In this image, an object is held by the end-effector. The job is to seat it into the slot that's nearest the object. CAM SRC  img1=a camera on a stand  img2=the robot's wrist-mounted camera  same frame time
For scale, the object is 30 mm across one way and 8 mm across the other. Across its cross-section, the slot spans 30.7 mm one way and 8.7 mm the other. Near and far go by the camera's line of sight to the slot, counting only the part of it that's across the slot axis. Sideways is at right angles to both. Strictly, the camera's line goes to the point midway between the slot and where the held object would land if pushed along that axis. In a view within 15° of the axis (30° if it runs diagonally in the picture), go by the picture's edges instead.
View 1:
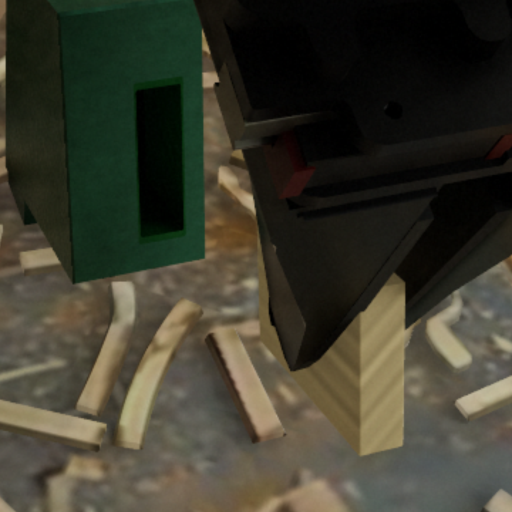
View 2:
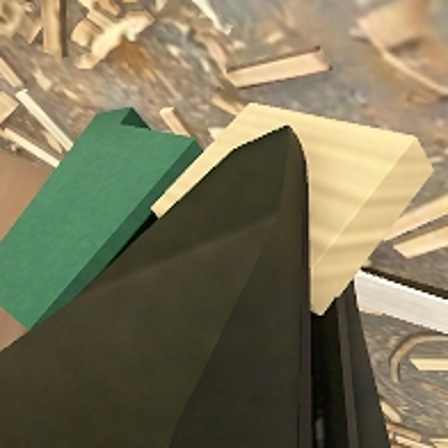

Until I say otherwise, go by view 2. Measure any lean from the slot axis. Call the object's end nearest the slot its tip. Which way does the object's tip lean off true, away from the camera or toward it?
Away
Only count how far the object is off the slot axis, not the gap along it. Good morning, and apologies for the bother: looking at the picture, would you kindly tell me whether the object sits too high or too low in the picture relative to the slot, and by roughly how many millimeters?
Too high, by 17.6 mm
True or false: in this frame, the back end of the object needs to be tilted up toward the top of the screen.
True
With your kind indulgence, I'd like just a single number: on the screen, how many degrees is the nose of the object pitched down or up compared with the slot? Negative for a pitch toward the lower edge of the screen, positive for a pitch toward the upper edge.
+4°
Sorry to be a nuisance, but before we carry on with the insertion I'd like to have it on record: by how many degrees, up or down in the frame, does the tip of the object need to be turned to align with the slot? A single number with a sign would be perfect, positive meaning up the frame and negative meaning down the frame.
-4°
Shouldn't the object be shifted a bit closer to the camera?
No
